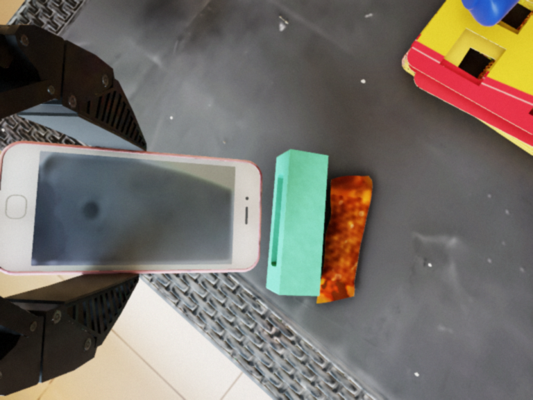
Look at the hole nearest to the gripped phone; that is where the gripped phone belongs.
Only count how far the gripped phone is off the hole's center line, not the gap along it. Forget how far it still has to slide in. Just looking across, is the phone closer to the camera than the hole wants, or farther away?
closer
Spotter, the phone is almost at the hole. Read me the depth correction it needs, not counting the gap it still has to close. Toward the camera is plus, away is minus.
-32 mm
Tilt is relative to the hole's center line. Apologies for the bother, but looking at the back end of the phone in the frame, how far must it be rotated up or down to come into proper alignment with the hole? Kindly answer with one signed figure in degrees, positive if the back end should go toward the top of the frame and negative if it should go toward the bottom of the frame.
+4°
